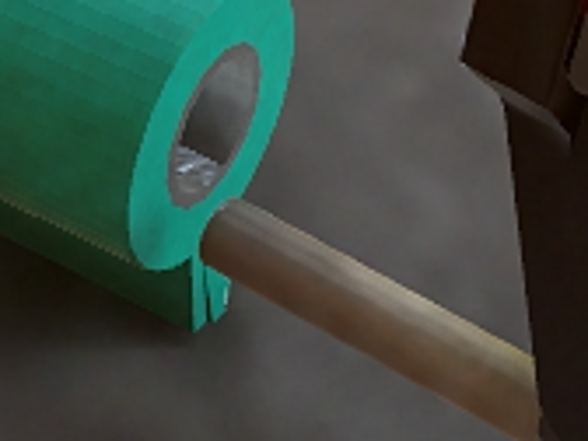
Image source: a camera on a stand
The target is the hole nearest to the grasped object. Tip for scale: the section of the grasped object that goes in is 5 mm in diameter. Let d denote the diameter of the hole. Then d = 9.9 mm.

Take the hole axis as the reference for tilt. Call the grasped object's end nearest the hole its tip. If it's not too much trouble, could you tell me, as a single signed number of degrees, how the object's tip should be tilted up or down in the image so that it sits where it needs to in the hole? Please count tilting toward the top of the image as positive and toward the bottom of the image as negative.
-3.5°
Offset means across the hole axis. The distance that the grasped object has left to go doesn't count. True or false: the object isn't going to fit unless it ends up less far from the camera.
False
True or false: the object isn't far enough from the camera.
True
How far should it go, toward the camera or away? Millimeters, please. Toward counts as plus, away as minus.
-1.8 mm
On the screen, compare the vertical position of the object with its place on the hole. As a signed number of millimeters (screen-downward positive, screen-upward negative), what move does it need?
-6.1 mm
